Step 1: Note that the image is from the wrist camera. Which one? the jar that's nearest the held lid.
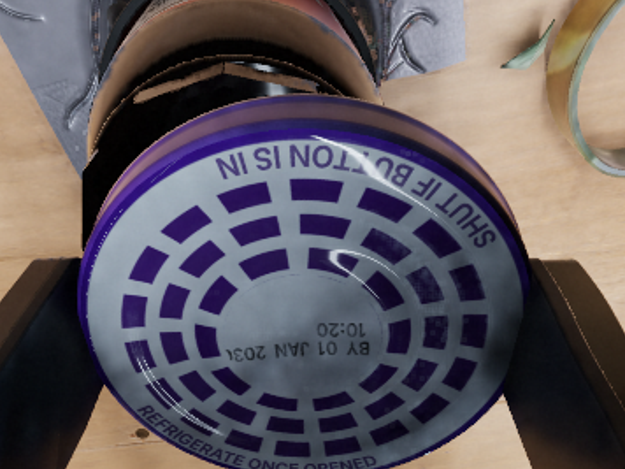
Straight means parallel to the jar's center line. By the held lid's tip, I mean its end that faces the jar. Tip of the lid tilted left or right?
Right
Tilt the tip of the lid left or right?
Left
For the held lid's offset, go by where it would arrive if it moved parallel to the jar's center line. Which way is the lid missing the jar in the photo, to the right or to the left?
It's missing it to the right.
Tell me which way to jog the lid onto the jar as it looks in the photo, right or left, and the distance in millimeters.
Left, 10 millimeters
